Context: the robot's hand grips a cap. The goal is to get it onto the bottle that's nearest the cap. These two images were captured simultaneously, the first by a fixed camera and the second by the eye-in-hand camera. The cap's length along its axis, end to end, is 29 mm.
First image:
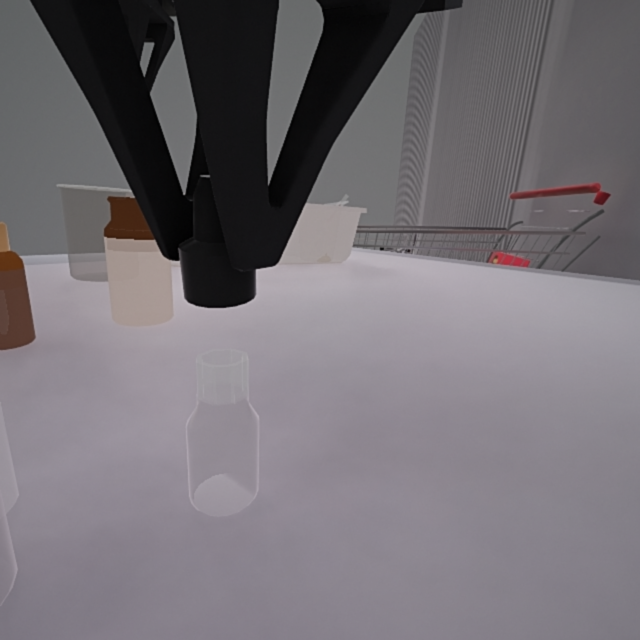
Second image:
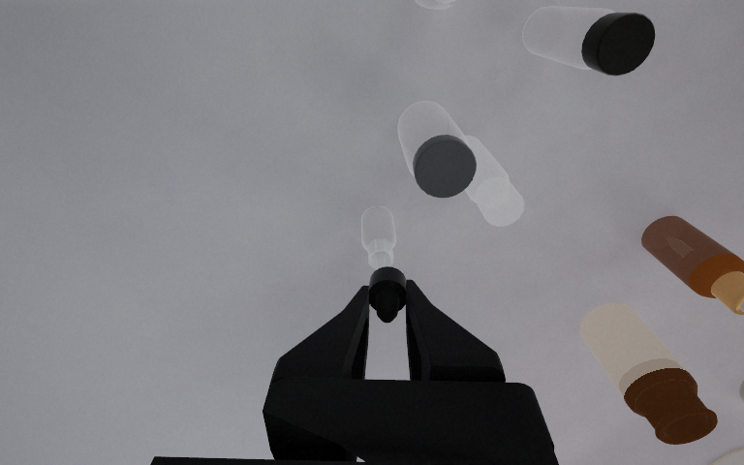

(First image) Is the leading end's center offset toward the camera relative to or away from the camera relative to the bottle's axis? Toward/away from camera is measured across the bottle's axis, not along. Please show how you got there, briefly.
The first image: leading end at [221, 294], bottle at [222, 357]
The second image: leading end at [387, 282], bottle at [381, 259]
Let g be the gap along the axis, d the offset away from the first image's camera, and s the offset to the right in the first image
s ≈ 0.0 mm
In the first image it looks 16.4 mm out along the axis: 0.93 g + 0.37 d = 16.4
In the second image it looks 2.3 mm across the axis (right is positive): 0.65 d - 0.76 s = 2.3
Solving: g = 16.2 mm, d = 3.5 mm
=> away

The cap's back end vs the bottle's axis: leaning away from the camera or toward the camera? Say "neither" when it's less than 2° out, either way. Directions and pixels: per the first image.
toward

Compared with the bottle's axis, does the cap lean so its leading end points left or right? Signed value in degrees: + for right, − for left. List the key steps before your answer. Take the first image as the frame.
Leading end at [221, 294]
20 mm back along its center line: [214, 216]
If it were straight, that would be at [219, 215]
The difference has a component of 5.0 px left
At about 4.26 px/mm, that's 5.0 / 4.26 = 1.2 mm
Its back end leans asin(1.2 / 20) = 3° that way, so its leading end points right
=> 3
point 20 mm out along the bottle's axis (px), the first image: [221, 283]
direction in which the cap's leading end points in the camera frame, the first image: [-0.04, 0.90, 0.43]
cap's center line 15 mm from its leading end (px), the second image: [387, 299]
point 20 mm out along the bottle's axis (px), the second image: [383, 284]
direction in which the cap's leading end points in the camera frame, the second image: [0.04, -0.39, 0.92]
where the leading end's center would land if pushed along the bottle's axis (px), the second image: [385, 263]
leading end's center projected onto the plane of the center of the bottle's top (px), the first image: [222, 352]
